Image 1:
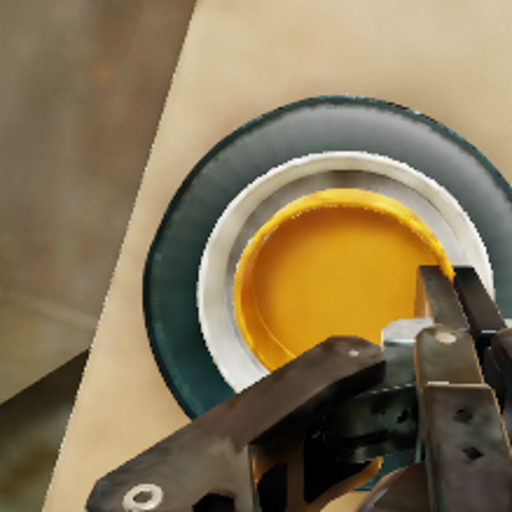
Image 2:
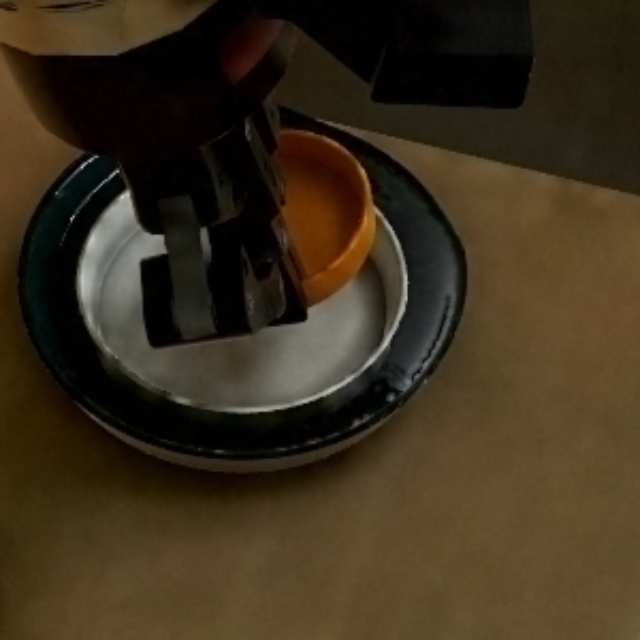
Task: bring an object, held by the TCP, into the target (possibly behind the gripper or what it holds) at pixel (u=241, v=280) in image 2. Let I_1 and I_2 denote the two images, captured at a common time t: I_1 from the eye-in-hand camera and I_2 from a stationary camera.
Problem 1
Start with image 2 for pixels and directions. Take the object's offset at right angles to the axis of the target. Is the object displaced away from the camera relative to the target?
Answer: No
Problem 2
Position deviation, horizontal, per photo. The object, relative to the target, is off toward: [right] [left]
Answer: Right
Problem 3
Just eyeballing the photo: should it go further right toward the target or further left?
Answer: It should go further left.
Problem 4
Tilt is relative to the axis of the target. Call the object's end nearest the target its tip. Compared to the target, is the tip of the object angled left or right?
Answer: Right.
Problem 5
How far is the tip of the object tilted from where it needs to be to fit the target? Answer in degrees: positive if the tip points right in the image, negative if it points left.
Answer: +13°
